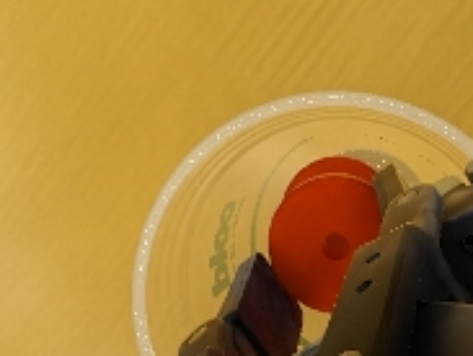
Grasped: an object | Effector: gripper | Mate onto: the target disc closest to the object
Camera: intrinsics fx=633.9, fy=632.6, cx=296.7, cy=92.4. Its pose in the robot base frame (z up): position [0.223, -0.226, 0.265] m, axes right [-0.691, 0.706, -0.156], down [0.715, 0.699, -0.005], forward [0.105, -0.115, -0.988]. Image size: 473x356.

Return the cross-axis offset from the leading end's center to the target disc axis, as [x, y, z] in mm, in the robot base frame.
[1.0, -3.2, 0.0]
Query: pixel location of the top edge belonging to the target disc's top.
(337, 157)
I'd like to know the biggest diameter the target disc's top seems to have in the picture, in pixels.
115
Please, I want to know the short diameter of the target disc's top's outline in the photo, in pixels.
110
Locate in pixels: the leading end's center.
(338, 238)
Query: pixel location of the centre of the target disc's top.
(337, 214)
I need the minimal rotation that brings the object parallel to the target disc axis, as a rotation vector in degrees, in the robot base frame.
[1, 0, 0]
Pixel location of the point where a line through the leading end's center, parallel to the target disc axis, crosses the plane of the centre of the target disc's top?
(346, 219)
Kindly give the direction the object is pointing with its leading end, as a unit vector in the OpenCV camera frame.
[0.15, -0.01, 0.99]
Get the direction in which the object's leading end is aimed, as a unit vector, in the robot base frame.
[-0.01, -0.02, -1.00]
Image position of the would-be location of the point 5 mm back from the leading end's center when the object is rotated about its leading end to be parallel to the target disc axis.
(336, 242)
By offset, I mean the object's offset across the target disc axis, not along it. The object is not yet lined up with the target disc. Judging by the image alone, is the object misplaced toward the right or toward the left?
Toward the right
